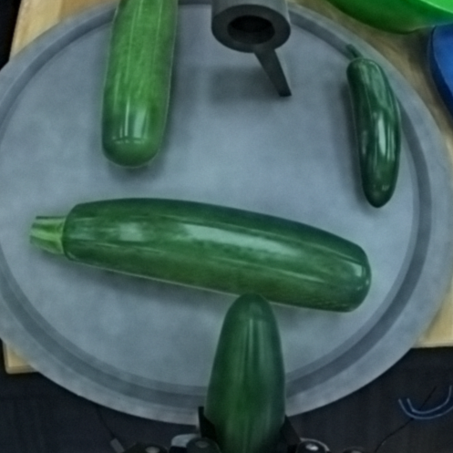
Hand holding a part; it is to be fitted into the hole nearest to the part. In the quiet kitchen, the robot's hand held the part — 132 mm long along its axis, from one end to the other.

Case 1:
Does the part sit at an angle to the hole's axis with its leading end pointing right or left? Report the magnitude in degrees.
Left, 1.3°

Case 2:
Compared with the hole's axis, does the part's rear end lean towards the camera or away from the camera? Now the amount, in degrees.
Away, 4.9°

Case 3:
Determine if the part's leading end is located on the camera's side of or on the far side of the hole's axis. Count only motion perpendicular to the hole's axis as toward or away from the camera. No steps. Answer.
Far side

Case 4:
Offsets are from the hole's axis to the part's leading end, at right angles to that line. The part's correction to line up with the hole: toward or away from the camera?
Toward
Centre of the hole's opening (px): [251, 30]
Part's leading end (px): [252, 291]
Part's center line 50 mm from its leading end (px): [246, 402]
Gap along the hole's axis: 139 mm
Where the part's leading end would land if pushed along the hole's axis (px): [251, 42]
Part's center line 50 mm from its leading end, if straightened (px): [243, 405]
